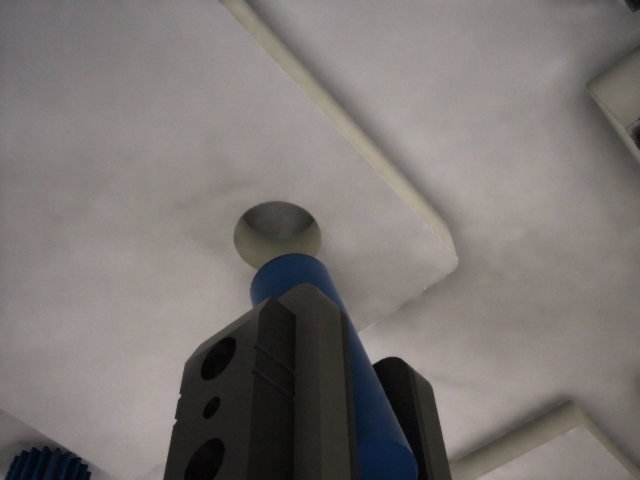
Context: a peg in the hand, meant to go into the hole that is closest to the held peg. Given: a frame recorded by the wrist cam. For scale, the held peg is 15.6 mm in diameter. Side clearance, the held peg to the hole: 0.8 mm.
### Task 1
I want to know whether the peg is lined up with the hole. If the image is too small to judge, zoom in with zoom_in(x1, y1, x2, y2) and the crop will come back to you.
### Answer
zoom_in(160, 90, 390, 320)
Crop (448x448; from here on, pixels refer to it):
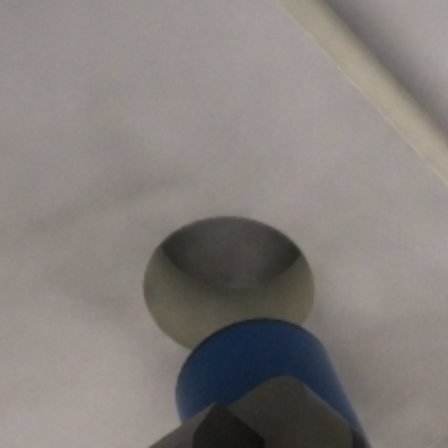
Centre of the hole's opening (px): [228, 290]
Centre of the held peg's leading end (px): [254, 386]
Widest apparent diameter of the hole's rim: 169 px
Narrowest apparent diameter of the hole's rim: 139 px
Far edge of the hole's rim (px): [226, 358]
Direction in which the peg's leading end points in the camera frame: [-0.22, -0.46, 0.86]
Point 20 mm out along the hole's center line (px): [221, 414]
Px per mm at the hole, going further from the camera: 8.2
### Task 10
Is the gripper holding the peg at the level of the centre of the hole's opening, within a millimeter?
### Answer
No
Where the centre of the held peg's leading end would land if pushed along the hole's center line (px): [256, 321]
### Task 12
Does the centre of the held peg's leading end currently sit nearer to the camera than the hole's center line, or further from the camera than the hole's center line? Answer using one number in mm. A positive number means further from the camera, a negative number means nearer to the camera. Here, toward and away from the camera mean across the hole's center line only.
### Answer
3.6
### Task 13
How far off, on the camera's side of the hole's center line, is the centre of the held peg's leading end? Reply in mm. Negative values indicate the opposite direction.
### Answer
-3.6
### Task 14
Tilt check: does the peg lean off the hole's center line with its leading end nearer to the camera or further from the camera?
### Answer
Further
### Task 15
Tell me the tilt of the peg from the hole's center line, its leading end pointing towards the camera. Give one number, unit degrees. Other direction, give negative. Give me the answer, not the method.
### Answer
-7
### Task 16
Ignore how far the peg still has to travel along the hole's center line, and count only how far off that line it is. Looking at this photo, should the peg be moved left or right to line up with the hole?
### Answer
It should be moved left.
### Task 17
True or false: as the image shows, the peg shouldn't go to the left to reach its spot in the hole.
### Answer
False
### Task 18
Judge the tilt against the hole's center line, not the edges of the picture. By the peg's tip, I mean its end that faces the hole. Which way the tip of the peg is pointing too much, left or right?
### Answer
It points too much to the left.
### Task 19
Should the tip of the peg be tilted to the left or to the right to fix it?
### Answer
The tip should be tilted to the right.
